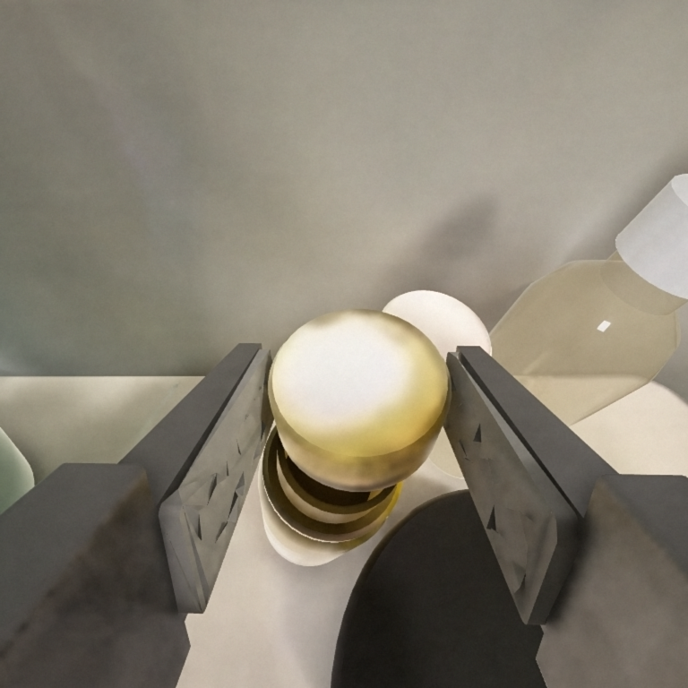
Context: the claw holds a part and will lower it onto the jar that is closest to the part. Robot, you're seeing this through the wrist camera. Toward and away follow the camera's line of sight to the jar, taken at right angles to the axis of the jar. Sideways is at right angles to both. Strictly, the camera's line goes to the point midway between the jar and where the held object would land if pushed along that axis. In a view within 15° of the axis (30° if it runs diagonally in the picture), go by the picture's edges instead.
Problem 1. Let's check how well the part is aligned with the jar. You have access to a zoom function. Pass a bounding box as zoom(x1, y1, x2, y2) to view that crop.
zoom(210, 280, 500, 570)
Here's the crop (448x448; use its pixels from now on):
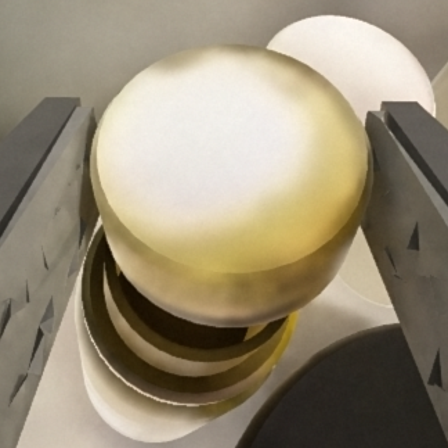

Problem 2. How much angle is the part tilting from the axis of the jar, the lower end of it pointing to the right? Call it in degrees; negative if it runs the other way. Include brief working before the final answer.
Lower end at (228, 202)
10 mm back along its center line: (230, 162)
If it were straight, that would be at (244, 166)
The difference has a component of 14.9 px to the left
At about 8.71 px/mm, that's 14.9 / 8.71 = 1.7 mm
Its top leans asin(1.7 / 10) = 10° that way, so its lower end points to the right
Final answer: 10

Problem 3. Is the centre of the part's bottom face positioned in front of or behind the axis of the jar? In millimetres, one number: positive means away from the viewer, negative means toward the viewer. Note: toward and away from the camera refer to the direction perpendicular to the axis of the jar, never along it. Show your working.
Lower end at (228, 202), jar at (204, 253)
Gap along the axis ≈ 5.6 mm
Pushed straight on, it lands at (220, 219)
Its miss has a component of 37.8 px away from the viewer
Scale that way ≈ 6.98 px/mm
Offset = 37.8 / 6.98 = 5.4 mm
Final answer: 5.4

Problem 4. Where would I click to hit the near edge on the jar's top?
(159, 351)

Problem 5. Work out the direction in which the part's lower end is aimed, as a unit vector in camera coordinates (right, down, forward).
[0.00, 0.62, 0.79]

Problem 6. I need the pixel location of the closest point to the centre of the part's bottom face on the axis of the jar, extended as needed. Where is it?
(211, 238)

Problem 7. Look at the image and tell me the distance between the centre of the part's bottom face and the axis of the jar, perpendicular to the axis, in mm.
5.4 mm
